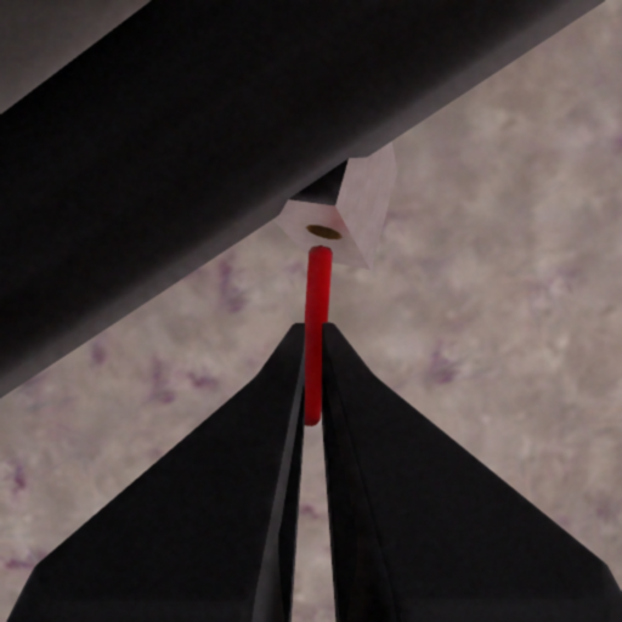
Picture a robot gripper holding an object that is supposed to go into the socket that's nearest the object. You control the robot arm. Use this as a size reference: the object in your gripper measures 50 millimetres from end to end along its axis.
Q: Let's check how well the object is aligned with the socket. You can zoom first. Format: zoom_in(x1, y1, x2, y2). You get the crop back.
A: zoom_in(220, 160, 420, 360)
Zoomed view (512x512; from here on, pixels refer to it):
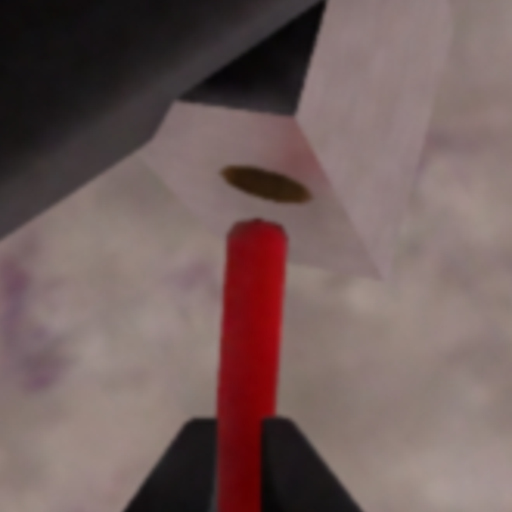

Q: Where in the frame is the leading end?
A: (258, 218)

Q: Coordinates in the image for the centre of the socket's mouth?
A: (266, 185)

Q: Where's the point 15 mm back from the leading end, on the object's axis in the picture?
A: (249, 364)

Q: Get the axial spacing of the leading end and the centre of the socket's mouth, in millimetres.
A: 2.6

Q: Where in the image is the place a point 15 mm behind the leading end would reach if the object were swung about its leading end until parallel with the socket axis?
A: (219, 359)

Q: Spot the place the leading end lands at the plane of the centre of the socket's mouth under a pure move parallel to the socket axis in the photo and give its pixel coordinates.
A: (265, 194)

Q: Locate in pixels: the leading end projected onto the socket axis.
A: (259, 210)

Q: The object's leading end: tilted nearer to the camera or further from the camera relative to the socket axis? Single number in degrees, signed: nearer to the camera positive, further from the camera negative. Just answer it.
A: 15

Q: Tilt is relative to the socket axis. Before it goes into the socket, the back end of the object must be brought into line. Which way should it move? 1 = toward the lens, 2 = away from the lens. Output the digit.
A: 1

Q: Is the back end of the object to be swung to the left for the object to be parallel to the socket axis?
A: yes

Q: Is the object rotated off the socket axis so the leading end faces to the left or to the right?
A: left

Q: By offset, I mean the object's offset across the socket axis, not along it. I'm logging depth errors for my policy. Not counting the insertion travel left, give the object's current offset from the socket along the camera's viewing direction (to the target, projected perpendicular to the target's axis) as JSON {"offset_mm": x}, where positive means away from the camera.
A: {"offset_mm": 2.9}

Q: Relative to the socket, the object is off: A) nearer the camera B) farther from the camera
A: B
